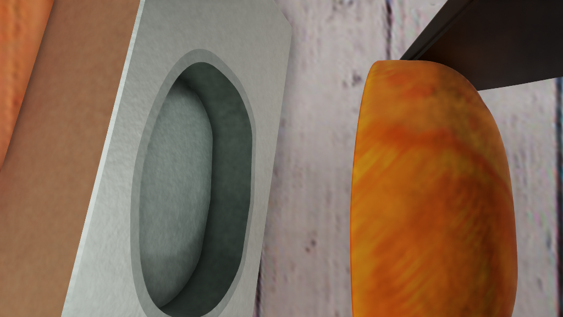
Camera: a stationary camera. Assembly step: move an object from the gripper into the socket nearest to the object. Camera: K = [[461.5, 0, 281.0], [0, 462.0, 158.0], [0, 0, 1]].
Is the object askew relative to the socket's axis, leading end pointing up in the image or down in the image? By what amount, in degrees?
down, 1°

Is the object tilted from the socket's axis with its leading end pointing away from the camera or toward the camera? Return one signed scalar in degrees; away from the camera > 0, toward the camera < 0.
1

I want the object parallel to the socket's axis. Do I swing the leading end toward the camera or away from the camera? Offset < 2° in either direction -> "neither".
neither

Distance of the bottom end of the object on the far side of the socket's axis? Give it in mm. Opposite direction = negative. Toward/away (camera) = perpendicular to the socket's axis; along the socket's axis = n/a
-8.2

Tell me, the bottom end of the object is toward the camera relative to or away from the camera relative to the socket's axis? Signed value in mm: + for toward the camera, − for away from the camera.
8.2

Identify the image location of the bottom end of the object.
(380, 215)

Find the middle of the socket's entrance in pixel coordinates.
(206, 188)

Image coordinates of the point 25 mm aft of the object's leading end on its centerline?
(512, 218)

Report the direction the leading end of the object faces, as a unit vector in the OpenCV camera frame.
[-0.91, 0.03, 0.42]

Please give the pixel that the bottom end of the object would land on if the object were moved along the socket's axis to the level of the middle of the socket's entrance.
(187, 205)
